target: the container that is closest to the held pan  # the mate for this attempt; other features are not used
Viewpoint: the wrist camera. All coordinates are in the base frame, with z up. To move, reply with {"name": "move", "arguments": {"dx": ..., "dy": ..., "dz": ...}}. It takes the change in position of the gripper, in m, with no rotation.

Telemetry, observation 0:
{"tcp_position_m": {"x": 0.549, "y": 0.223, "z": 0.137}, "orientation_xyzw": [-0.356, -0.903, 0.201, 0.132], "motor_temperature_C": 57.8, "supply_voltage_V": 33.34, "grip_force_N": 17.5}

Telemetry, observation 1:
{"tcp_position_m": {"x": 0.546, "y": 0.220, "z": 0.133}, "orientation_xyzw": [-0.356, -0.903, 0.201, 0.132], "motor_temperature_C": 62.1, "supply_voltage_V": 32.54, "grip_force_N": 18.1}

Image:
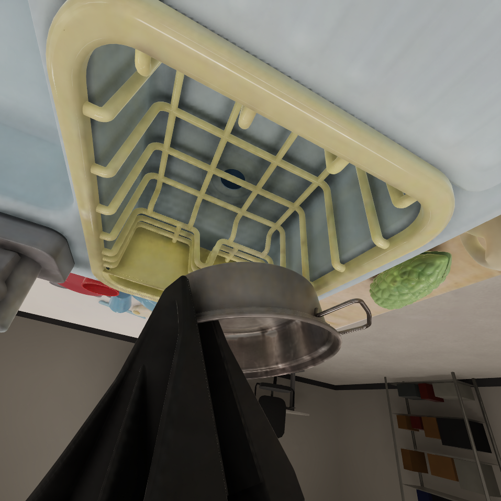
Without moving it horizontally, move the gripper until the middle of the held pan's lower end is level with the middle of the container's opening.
{"name": "move", "arguments": {"dx": 0.000, "dy": 0.000, "dz": -0.015}}
